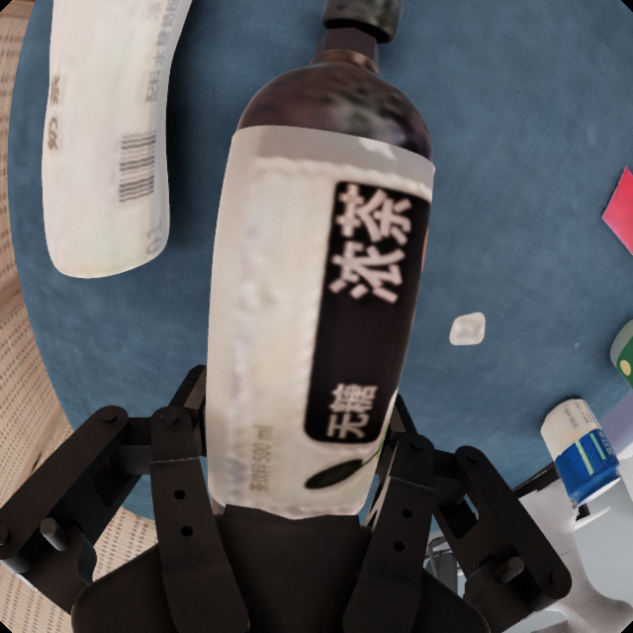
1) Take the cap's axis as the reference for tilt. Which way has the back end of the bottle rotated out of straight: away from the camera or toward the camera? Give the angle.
Toward the camera, 24°
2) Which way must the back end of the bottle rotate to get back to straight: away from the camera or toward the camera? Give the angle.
Away from the camera, 24°
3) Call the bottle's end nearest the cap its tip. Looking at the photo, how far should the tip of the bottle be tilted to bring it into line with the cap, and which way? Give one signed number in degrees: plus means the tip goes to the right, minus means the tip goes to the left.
5°
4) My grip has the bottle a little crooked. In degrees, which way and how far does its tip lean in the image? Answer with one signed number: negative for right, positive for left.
5°
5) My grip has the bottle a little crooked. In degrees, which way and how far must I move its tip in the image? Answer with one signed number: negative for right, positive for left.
-5°
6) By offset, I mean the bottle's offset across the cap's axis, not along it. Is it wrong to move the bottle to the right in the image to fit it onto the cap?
No
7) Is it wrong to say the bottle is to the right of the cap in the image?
Yes
